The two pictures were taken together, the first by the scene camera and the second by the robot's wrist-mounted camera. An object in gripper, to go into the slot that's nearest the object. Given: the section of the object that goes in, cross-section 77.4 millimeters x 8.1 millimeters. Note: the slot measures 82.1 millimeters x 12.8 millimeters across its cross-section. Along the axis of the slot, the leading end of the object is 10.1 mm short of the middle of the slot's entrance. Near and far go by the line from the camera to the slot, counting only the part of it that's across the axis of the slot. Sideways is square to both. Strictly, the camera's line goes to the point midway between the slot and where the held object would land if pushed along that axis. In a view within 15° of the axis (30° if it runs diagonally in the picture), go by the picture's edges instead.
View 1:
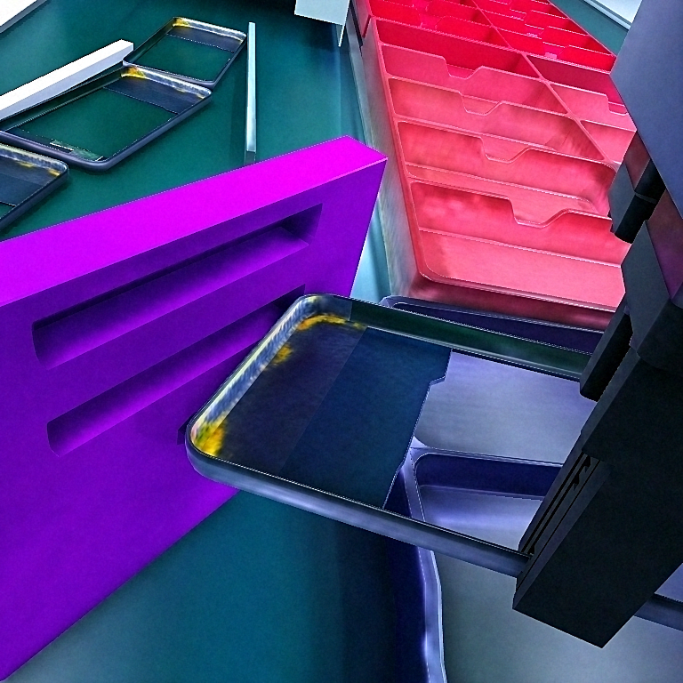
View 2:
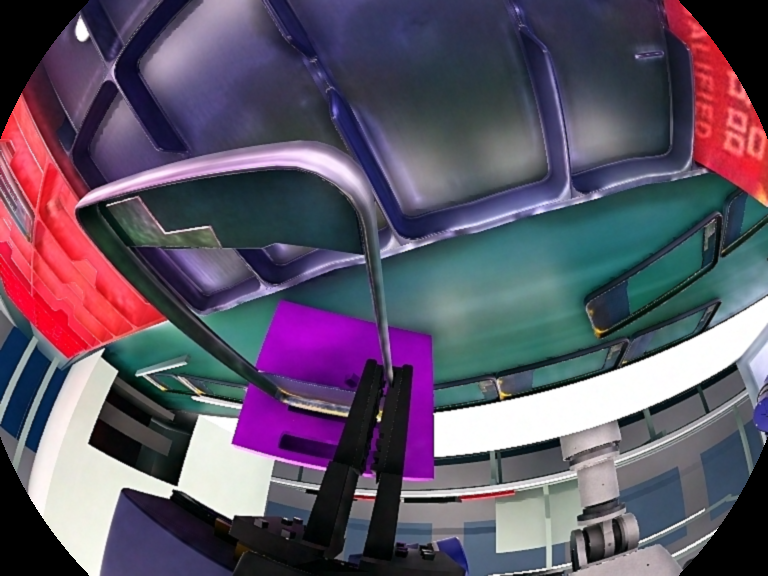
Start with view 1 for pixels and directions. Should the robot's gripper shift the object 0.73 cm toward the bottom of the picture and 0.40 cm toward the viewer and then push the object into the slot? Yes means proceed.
No. Tilt the object's back end 20.9 degrees toward the bottom of the picture and 4.3 degrees toward the viewer, pivoting on its leading end. Turn it 3.6 degrees anticlockwise, as seen from its back end. Then make that move, and guide it straight in.
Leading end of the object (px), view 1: (249, 362)
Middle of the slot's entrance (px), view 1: (198, 359)
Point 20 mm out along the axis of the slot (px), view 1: (254, 403)
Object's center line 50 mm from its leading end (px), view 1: (440, 412)
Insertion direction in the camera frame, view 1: [-0.77, -0.53, 0.36]
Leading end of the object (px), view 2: (337, 409)
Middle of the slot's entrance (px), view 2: (347, 414)
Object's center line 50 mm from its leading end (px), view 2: (315, 389)
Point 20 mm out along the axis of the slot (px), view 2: (352, 405)
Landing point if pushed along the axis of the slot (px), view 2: (335, 414)
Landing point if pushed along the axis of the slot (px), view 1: (222, 341)
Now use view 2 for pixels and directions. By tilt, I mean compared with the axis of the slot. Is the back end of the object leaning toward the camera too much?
Yes
